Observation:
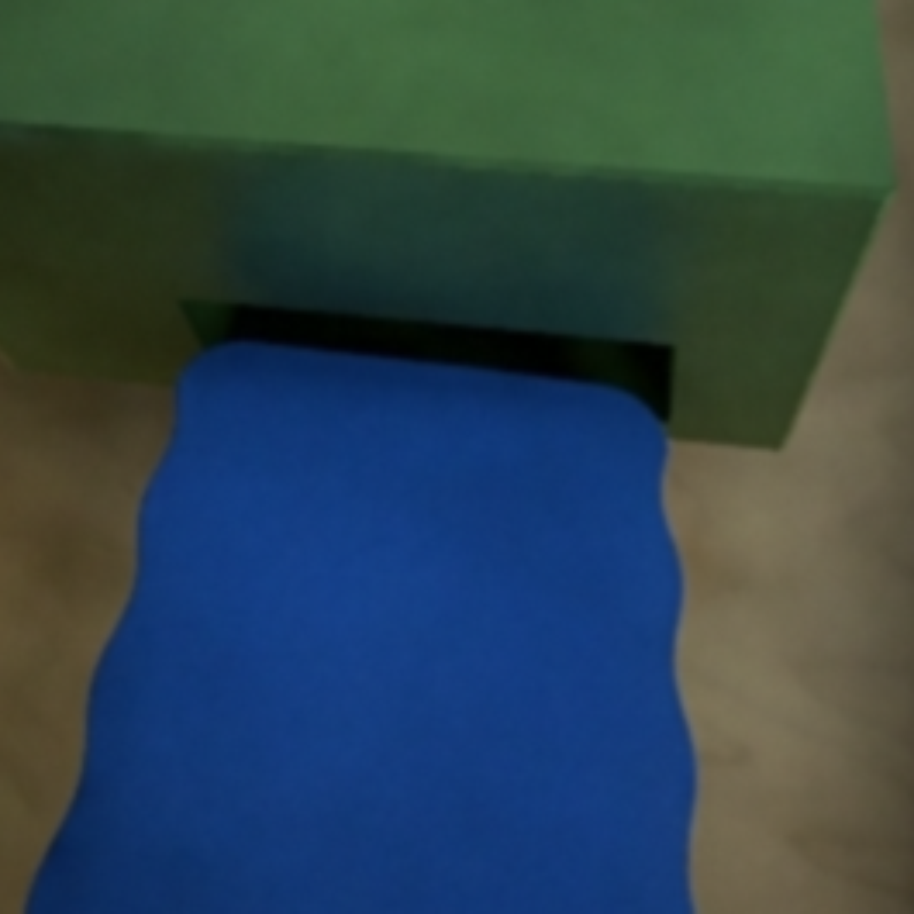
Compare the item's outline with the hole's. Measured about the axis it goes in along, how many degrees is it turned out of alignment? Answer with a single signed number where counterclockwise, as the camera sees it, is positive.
-7 degrees

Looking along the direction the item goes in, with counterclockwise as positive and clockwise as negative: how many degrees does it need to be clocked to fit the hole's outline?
7°

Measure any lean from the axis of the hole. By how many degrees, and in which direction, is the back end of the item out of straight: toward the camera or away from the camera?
18°, toward the camera

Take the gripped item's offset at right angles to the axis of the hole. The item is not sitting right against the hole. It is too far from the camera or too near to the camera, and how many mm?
Too far from the camera, by 6 mm.

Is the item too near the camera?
No

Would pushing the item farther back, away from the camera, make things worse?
Yes
